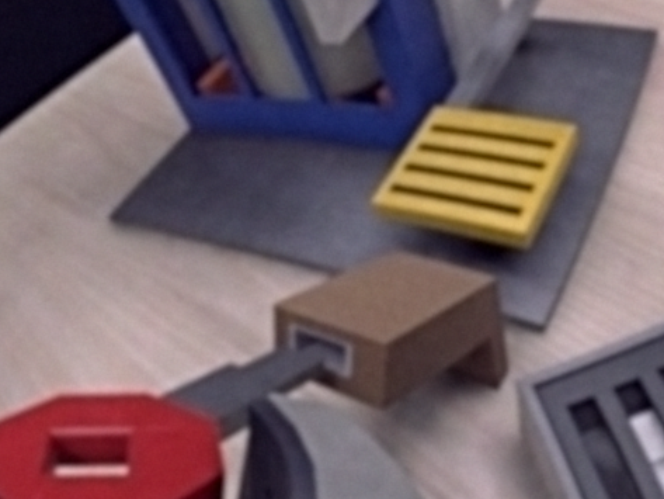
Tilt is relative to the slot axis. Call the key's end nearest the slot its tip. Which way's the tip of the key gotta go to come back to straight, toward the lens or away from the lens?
Toward

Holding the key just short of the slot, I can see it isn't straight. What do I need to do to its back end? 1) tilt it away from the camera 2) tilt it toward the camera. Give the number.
1
